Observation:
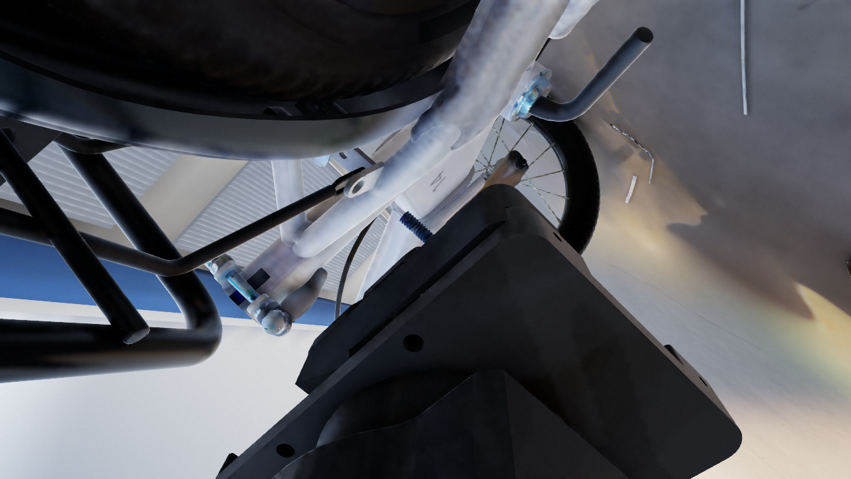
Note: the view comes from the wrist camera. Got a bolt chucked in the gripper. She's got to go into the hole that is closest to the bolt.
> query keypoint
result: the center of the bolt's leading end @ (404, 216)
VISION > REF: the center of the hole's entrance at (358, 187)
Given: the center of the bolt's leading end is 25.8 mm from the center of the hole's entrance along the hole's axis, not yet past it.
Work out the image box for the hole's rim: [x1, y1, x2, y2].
[351, 180, 364, 193]
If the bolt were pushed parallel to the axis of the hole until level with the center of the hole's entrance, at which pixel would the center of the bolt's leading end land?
(360, 175)
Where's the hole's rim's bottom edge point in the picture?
(352, 193)
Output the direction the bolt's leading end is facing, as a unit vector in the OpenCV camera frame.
[-0.73, -0.66, 0.18]
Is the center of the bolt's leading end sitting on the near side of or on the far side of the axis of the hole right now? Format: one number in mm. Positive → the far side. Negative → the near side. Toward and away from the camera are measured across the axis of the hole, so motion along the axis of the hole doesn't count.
-7
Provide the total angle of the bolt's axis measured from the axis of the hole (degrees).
1 degree
